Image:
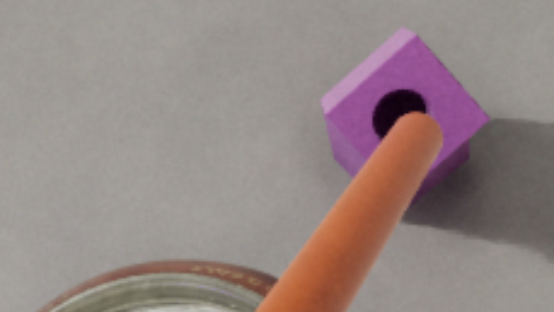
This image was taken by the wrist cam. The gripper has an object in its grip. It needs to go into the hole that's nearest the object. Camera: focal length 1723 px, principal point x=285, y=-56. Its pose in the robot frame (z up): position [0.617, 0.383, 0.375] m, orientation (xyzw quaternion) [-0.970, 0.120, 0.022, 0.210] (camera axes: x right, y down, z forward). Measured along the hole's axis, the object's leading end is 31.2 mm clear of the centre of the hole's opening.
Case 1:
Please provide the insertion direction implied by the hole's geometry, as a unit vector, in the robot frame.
[0.00, 0.41, -0.91]
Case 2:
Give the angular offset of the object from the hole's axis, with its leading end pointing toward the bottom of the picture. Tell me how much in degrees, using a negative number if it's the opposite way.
-7
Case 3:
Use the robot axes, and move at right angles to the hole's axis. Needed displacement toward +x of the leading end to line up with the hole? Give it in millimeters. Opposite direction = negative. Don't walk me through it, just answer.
0
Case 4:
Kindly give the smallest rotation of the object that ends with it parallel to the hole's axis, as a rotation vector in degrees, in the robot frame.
[-3, 13, 6]
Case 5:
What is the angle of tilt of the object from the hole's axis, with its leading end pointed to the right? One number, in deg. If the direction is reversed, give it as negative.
13
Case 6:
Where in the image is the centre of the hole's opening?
x=403, y=120
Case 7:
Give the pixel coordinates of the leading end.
x=417, y=137
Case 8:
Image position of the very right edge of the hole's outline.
x=434, y=120
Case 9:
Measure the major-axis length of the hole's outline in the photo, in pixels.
62
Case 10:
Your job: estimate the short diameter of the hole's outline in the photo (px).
61
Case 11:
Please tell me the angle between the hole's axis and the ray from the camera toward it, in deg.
7
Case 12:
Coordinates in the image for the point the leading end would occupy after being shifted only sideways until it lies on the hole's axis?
x=418, y=138
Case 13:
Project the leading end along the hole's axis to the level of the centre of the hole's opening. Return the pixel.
x=402, y=118
